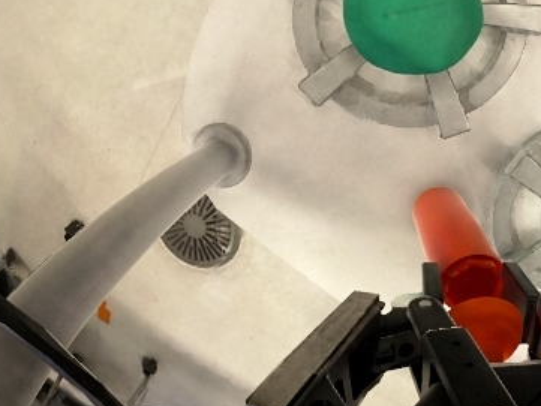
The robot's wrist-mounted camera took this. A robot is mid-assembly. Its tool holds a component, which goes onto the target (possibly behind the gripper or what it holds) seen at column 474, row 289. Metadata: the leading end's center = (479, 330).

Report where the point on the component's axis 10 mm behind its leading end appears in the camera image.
(483, 348)
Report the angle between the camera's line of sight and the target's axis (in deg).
39.3°
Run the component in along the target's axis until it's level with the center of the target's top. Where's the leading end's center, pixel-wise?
(466, 287)
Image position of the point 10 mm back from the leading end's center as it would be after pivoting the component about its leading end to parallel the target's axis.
(484, 348)
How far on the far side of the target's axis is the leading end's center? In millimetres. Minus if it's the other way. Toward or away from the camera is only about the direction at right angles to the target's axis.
-2.6
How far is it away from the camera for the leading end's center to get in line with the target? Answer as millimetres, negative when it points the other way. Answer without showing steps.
2.6
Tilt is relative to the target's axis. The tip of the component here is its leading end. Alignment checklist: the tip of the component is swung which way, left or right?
right
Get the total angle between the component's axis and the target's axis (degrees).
3.1°
